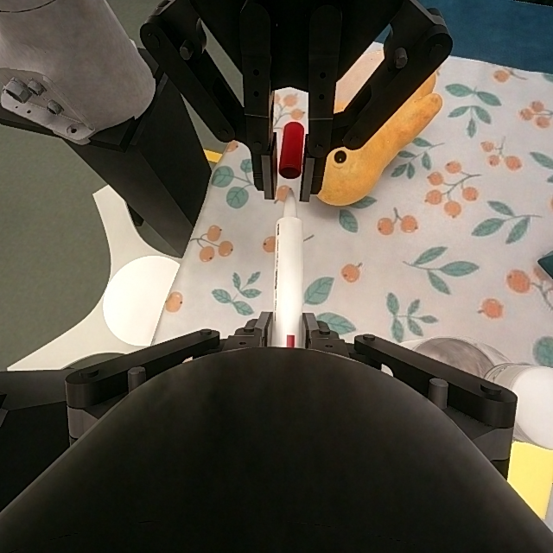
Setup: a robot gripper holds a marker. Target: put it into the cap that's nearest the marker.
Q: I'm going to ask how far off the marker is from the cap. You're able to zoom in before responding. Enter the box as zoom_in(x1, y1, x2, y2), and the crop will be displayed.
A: zoom_in(250, 140, 350, 240)
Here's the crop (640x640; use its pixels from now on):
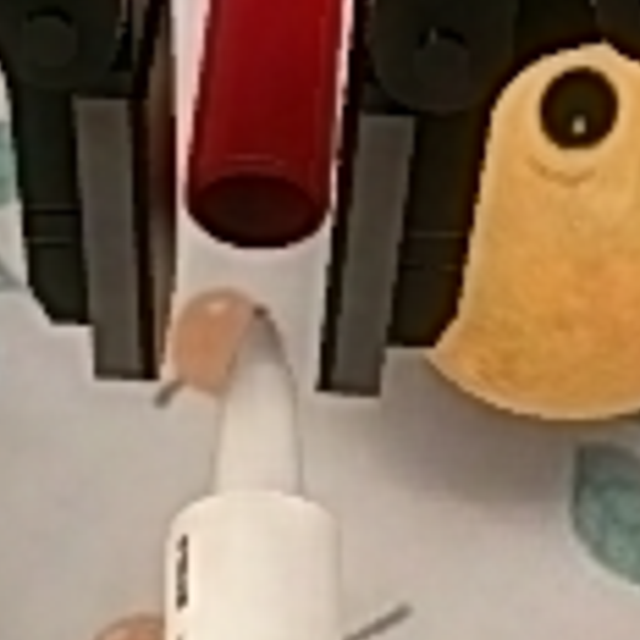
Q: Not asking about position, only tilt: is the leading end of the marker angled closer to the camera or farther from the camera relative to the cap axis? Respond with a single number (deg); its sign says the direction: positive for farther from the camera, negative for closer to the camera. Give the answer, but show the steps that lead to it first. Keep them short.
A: If it were straight, the marker would be seen about 59° from end-on
It's seen about 53° from end-on
Its back end leans 59 - 53 = 6° closer to the camera, so its leading end points farther from the camera
Final answer: 6
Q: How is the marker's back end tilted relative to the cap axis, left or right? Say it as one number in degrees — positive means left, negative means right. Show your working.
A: Leading end at (260, 324)
30 mm back along its center line: (254, 569)
If it were straight, that would be at (235, 580)
The difference has a component of 17.6 px right
At about 9.69 px/mm, that's 17.6 / 9.69 = 1.8 mm
Its back end leans asin(1.8 / 30) = 3° that way, so its leading end points left
Final answer: -3
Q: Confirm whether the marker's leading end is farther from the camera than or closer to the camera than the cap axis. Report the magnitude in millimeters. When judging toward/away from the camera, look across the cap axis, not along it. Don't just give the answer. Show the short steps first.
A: Leading end at (260, 324), cap at (255, 212)
Gap along the axis ≈ 13.9 mm
Pushed straight in, it lands at (271, 213)
Its miss has a component of 0.3 px closer to the camera
Scale that way ≈ 5.44 px/mm
Offset = 0.3 / 5.44 = 0.1 mm
Final answer: 0.1 mm closer
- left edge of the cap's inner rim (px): (193, 206)
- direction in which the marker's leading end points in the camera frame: [0.04, -0.93, 0.35]
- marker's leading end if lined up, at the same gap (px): (244, 323)
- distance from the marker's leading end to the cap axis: 1.7 mm
